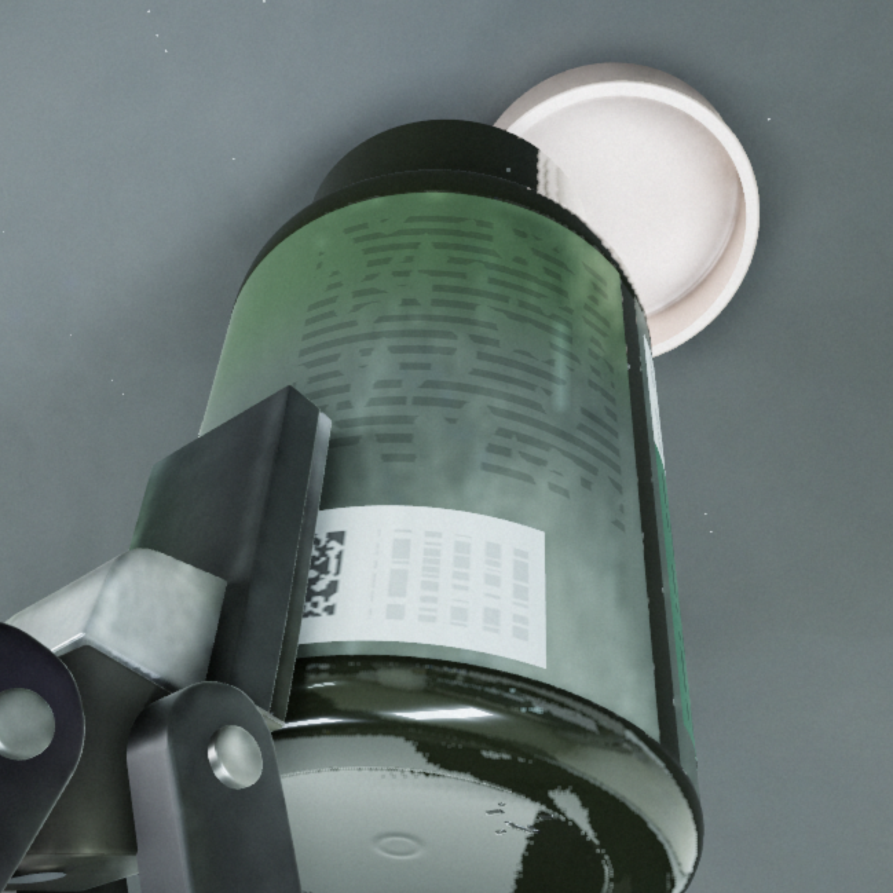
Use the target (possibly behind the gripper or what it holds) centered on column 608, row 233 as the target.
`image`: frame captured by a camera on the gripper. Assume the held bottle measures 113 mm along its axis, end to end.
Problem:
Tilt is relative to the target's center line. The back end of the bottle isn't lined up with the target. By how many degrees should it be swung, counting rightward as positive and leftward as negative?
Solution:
+2°

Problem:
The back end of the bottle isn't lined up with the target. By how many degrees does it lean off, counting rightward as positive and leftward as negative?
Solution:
-2°

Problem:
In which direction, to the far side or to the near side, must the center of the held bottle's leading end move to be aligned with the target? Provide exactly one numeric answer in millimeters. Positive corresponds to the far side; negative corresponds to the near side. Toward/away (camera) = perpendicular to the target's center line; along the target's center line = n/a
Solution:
7.0

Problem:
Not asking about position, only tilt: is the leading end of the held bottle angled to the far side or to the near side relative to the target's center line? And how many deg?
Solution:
near side, 14 degrees

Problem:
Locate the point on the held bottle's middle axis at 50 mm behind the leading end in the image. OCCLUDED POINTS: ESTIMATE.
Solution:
(429, 455)

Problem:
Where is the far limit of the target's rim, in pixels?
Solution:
(610, 355)

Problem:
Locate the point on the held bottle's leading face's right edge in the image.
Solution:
(589, 238)

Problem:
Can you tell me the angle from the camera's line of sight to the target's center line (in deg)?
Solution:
20 degrees

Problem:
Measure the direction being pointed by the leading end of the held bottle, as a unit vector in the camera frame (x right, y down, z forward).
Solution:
[0.09, -0.74, 0.66]

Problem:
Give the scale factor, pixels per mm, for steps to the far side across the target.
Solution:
5.3

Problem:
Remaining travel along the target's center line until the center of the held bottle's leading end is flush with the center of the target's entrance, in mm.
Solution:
19.6 mm

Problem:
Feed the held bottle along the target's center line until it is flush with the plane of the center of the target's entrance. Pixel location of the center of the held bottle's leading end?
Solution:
(450, 210)

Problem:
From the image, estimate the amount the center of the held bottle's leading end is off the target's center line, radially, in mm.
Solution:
29.2 mm
